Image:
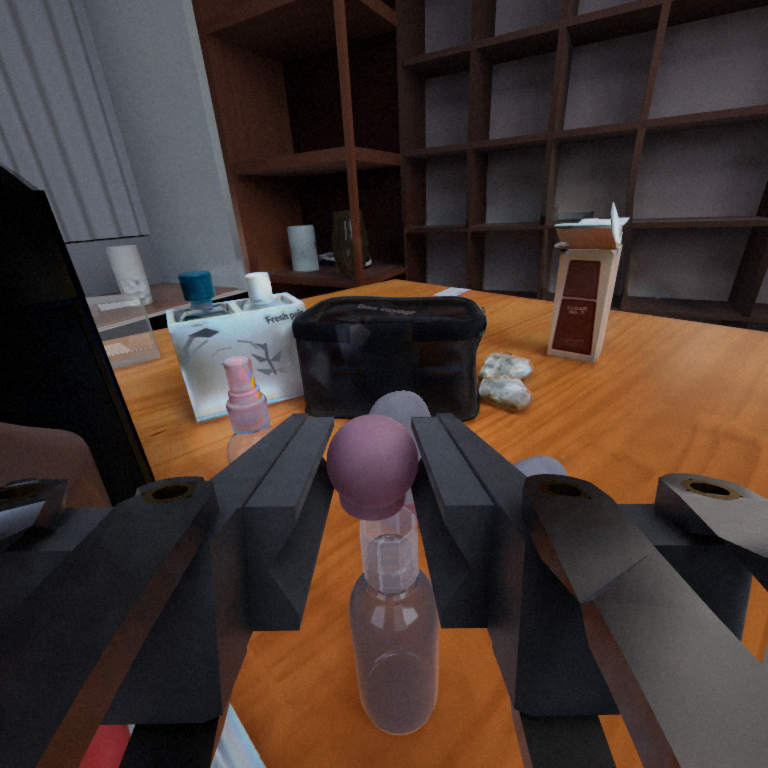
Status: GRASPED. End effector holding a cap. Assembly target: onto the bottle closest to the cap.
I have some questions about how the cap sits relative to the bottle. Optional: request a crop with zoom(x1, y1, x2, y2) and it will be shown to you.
zoom(260, 400, 450, 590)
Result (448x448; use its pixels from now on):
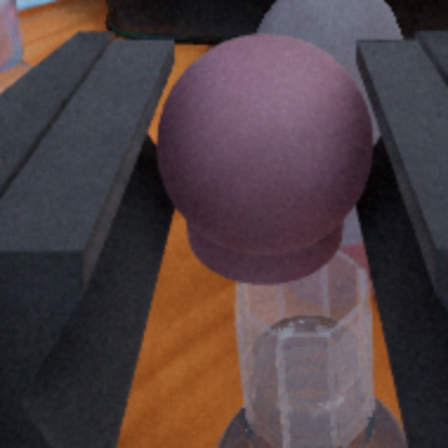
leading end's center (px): (265, 228)
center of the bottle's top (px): (301, 287)
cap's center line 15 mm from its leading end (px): (265, 127)
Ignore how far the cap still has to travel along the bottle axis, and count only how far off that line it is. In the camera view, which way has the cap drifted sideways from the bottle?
To the left
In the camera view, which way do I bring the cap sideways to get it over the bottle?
To the right
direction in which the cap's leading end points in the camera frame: [-0.01, 0.91, 0.41]
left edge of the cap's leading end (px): (187, 231)
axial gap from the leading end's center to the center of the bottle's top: 11.3 mm
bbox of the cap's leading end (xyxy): [187, 179, 343, 286]
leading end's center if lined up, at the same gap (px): (297, 219)
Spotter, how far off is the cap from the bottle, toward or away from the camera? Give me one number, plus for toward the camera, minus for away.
+1.3 mm
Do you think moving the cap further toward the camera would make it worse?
Yes
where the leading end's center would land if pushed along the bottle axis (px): (271, 297)
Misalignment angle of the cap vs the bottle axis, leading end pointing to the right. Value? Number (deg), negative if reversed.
-4
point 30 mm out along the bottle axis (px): (289, 93)
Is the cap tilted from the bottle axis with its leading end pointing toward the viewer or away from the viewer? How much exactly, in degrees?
0°
